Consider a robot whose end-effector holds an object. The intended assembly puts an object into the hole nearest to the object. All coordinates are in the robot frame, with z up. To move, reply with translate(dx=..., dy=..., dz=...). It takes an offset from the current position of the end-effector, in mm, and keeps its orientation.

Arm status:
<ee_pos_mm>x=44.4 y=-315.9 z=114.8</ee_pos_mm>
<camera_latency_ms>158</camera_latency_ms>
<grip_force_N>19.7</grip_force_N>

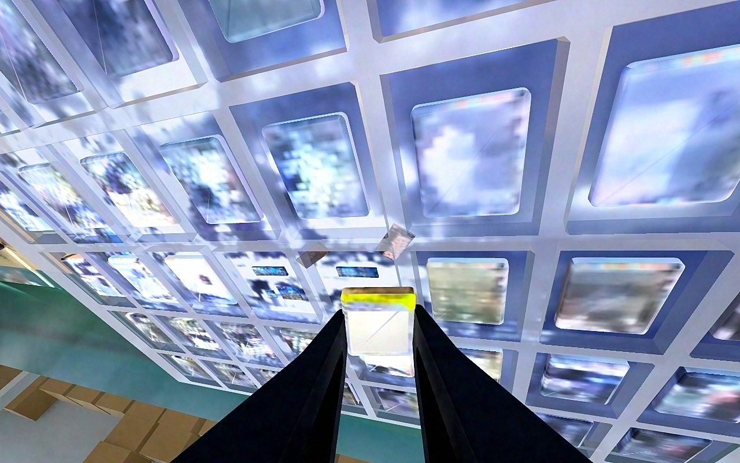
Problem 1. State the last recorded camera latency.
158 ms
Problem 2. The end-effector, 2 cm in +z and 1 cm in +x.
translate(dx=10.0, dy=0.0, dz=20.0)
